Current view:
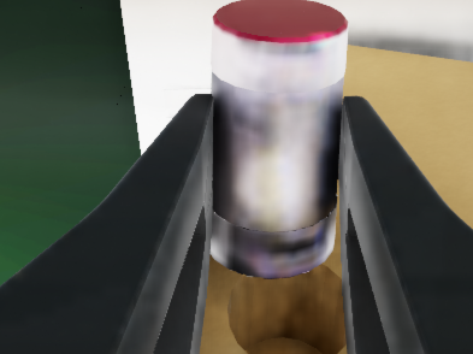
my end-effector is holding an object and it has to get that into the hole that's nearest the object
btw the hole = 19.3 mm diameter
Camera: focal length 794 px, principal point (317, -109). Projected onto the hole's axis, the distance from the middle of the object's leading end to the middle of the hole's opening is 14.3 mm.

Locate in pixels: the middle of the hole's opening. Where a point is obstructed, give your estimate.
(291, 309)

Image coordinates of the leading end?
(270, 239)

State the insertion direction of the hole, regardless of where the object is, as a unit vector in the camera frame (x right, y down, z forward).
[-0.08, 0.90, 0.43]

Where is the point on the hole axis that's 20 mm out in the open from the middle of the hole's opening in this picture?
(301, 213)

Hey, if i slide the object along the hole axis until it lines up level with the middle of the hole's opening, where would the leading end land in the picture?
(264, 306)

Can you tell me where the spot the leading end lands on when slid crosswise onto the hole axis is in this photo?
(298, 242)

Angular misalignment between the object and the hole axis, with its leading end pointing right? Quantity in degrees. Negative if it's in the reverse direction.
2

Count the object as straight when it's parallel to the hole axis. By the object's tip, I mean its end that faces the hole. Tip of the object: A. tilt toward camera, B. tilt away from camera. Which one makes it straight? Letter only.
B
